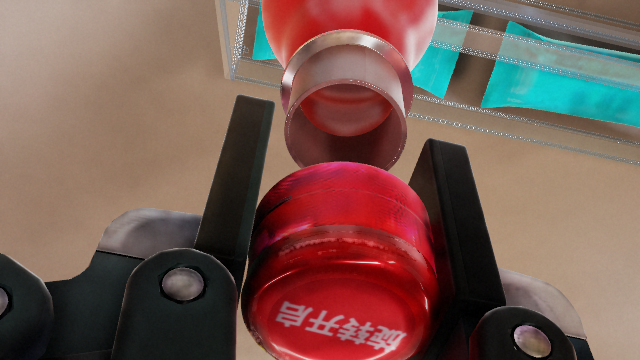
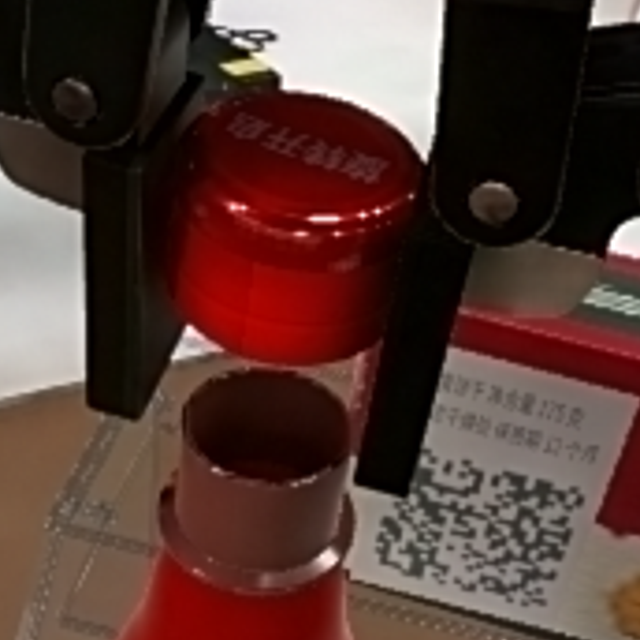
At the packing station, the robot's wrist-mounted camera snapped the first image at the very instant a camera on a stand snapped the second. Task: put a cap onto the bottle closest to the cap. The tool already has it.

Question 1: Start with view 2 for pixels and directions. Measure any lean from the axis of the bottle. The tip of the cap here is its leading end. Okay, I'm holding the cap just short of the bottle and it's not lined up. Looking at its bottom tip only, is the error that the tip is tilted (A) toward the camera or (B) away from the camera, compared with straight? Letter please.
B
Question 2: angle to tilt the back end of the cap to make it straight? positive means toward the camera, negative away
-5°
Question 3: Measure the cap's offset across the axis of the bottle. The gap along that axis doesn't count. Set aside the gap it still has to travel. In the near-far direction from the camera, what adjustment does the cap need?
Move it farther from the camera.
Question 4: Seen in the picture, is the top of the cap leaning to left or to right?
right
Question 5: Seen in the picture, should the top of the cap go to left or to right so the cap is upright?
left
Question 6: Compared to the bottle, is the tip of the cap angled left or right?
Left.
